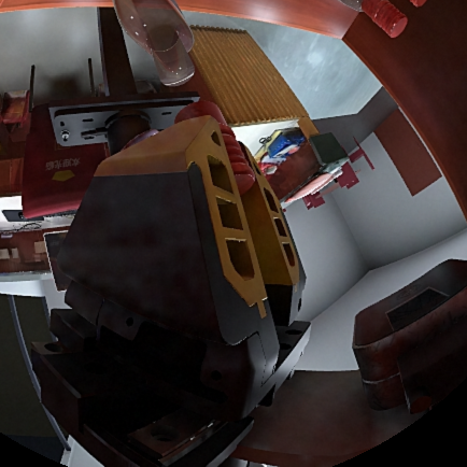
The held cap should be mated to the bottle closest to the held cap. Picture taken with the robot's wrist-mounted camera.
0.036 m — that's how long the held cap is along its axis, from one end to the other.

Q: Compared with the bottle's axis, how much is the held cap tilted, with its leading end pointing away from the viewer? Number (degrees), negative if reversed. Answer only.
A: 8
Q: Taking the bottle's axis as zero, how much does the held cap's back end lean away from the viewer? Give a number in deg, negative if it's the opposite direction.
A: -8
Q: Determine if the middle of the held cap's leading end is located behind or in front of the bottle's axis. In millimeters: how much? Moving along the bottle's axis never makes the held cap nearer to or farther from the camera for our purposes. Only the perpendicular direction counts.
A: 0.4 mm in front
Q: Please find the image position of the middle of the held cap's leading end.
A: (197, 118)
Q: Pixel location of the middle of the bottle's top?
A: (177, 73)
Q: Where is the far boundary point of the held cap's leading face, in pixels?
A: (202, 131)
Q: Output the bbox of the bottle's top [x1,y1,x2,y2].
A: [159, 59, 194, 86]
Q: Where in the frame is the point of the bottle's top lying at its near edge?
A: (172, 61)
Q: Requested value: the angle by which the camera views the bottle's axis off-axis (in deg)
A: 46
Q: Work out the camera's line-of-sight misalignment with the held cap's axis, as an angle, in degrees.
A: 49
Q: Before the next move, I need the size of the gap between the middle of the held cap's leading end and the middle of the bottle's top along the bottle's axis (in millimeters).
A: 29.6
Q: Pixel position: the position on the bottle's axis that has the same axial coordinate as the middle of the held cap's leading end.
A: (196, 118)
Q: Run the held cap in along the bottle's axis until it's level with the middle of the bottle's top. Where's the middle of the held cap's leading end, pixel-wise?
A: (177, 72)
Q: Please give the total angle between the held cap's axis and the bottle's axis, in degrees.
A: 8
